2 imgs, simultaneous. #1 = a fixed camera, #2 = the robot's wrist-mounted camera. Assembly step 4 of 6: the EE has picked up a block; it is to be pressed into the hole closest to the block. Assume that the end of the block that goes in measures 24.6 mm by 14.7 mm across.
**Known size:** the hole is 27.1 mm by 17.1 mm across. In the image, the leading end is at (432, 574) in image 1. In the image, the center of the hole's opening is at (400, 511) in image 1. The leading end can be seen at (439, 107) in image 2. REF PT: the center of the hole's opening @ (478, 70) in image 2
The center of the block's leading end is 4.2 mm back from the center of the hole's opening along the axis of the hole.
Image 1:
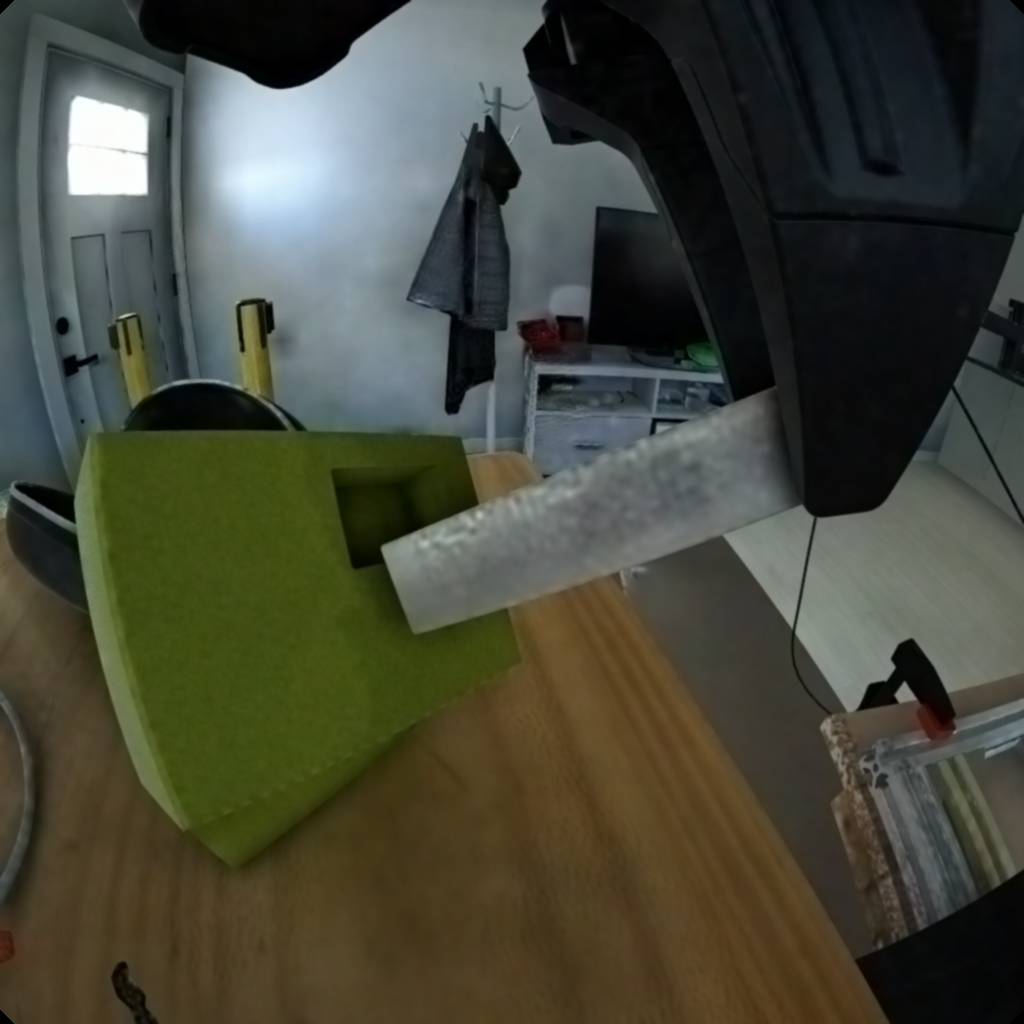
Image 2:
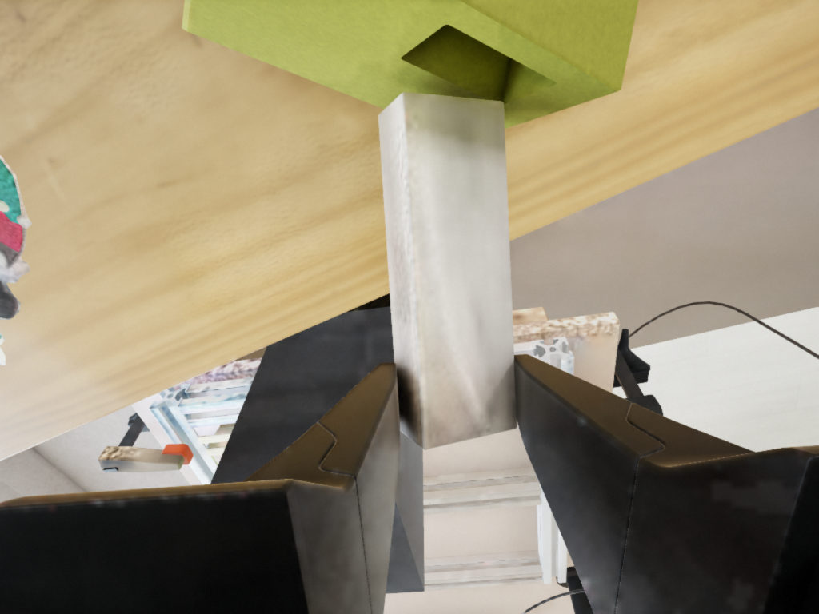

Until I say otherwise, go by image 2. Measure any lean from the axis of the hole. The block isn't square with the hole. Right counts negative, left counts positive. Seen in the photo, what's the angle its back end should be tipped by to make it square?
13.8°
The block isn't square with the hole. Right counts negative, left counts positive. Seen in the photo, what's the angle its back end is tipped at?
-13.8°
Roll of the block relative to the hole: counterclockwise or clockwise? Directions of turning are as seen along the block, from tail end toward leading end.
counterclockwise
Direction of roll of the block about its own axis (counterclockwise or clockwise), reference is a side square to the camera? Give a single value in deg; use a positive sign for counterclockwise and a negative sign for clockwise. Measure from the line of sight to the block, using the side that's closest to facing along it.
-28.0
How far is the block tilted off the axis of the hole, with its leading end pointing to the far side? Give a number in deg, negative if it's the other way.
-3.5
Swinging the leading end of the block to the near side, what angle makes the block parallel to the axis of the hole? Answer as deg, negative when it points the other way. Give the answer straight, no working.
-3.5
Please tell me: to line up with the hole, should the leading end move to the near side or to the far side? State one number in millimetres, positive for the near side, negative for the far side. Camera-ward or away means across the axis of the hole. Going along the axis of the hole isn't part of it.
11
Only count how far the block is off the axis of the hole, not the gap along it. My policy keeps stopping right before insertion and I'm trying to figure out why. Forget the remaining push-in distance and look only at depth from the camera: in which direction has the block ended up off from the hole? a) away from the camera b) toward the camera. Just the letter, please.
a
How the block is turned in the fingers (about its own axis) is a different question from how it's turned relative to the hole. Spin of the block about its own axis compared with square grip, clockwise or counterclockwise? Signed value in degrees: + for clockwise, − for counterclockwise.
22.4
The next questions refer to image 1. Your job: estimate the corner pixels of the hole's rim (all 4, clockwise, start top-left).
(329, 468), (438, 465), (460, 546), (352, 569)
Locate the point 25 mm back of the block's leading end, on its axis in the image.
(564, 527)
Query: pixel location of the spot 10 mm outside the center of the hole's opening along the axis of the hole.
(438, 495)
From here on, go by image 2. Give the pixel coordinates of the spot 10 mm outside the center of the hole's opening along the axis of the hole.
(468, 120)
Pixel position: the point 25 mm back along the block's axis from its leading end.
(445, 220)
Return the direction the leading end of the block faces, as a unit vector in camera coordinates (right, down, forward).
[-0.06, -0.99, -0.09]
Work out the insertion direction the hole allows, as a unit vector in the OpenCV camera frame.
[0.18, -0.98, -0.04]
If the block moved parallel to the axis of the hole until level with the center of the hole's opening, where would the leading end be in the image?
(443, 88)
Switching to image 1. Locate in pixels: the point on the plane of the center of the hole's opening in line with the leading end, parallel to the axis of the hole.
(416, 578)
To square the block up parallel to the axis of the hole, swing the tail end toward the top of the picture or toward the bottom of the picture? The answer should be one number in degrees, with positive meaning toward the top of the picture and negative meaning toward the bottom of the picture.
-2.5
